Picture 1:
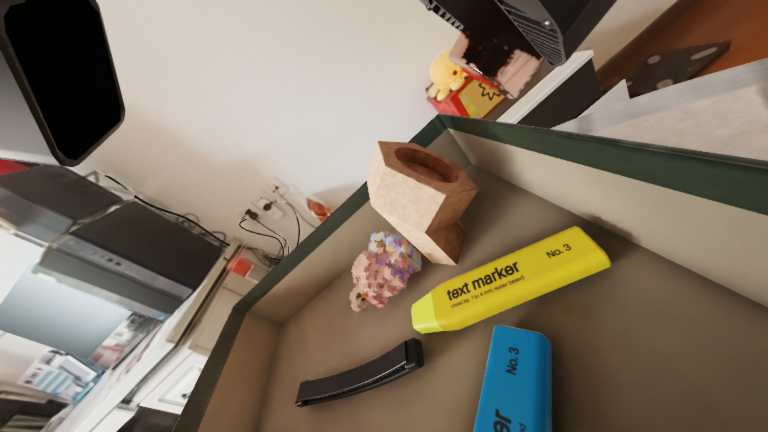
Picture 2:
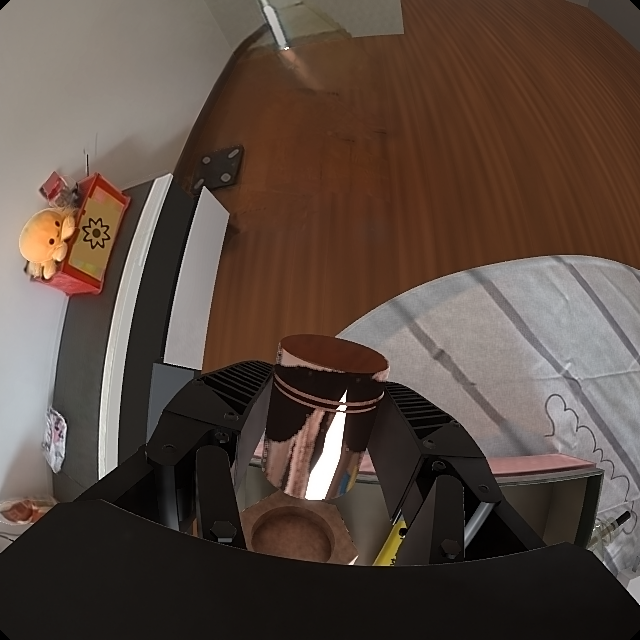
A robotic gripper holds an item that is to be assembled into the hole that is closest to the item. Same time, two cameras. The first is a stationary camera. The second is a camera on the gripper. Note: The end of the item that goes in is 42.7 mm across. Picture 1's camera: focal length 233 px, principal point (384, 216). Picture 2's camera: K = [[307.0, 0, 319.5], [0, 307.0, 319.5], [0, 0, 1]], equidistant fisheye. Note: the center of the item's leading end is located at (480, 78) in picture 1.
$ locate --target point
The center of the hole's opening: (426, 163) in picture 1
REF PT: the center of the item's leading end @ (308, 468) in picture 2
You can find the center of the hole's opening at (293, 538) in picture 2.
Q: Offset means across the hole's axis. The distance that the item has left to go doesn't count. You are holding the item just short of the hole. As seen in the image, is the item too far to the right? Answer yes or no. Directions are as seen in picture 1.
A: Yes
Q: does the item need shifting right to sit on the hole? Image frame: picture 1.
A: no
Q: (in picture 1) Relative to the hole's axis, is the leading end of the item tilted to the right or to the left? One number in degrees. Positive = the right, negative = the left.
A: -8
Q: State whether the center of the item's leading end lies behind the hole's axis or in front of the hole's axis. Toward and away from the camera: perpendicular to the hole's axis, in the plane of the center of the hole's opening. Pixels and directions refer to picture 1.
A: Behind
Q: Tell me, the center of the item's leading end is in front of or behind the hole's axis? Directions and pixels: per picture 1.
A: Behind
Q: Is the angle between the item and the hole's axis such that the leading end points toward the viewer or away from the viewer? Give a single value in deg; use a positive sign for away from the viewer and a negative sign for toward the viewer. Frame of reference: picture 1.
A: -3
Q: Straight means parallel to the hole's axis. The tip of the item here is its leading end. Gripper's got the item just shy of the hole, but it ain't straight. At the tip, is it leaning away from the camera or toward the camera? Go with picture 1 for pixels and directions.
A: Toward
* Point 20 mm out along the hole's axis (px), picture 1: (440, 134)
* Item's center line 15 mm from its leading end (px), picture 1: (500, 48)
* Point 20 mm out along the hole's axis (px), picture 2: (296, 519)
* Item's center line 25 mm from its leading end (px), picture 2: (319, 422)
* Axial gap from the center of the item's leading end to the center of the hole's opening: 53.2 mm
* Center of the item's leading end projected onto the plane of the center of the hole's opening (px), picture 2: (296, 528)
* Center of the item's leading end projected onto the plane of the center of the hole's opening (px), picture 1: (436, 166)
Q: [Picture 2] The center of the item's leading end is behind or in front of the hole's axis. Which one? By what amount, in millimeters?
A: 7.1 mm behind
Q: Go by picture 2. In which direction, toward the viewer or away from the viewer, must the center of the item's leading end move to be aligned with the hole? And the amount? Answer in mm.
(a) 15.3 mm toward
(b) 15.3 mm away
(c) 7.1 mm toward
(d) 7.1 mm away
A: c
